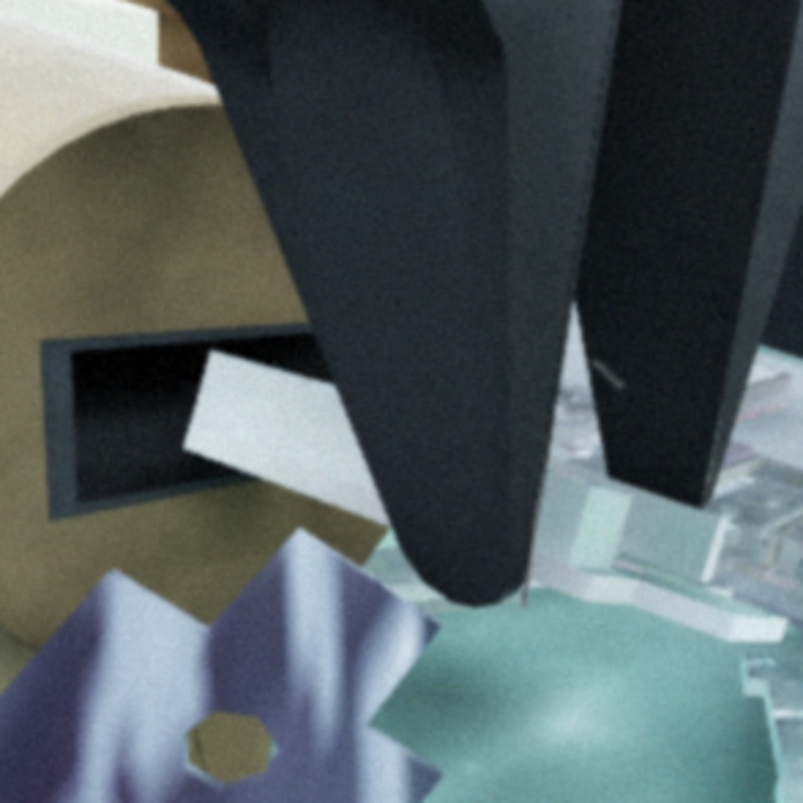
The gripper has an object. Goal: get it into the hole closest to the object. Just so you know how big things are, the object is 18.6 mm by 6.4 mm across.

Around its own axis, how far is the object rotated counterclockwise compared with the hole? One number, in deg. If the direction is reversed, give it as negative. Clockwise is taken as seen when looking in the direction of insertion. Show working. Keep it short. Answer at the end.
Across its leading end, its midline runs from x=289, y=466 to x=314, y=379
Matched to the hole, that would run from x=301, y=465 to x=301, y=378
So it's rolled about 19° clockwise
Answer: -19
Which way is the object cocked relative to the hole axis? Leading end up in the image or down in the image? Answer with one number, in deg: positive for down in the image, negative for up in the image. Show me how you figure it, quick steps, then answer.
Leading end at x=301, y=422
30 mm back along its center line: x=665, y=555
If it were straight, that would be at x=658, y=574
The difference has a component of 20.7 px up in the image
At about 15.29 px/mm, that's 20.7 / 15.29 = 1.4 mm
Its rear end leans asin(1.4 / 30) = 3° that way, so its leading end points down in the image
Answer: 3
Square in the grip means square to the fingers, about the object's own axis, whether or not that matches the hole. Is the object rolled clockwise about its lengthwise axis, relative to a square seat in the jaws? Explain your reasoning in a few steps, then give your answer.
Across its leading end, its midline runs from x=289, y=466 to x=314, y=379
Square in the fingers, that would run from x=302, y=465 to x=301, y=378
So it's rolled about 20° clockwise
Answer: Yes
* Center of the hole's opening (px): x=231, y=408
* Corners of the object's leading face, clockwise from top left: x=200, y=346, x=405, y=405, x=383, y=483, x=173, y=444
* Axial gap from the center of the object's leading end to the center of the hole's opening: 6.0 mm
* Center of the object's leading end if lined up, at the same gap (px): x=295, y=436
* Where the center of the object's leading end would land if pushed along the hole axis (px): x=237, y=395
